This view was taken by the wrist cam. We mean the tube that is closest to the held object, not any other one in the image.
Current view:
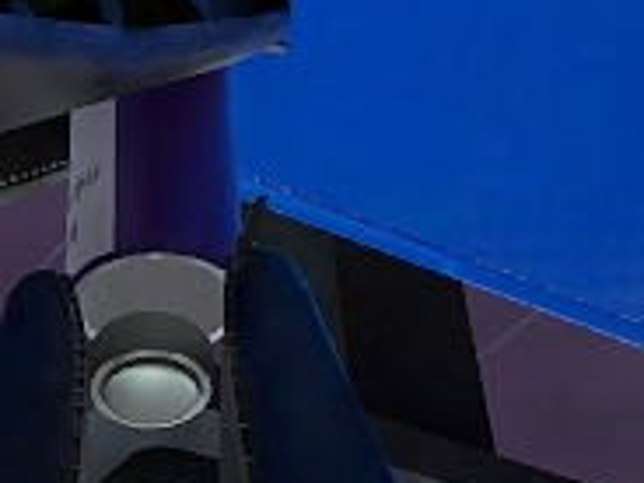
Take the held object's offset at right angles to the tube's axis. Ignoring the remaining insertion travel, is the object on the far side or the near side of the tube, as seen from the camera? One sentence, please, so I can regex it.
It is on the far side.

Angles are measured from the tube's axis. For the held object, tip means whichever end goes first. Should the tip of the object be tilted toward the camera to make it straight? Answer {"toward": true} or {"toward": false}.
{"toward": true}

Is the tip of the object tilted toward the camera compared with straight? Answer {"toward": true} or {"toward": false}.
{"toward": false}

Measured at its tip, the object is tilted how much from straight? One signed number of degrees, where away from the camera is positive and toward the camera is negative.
+6°
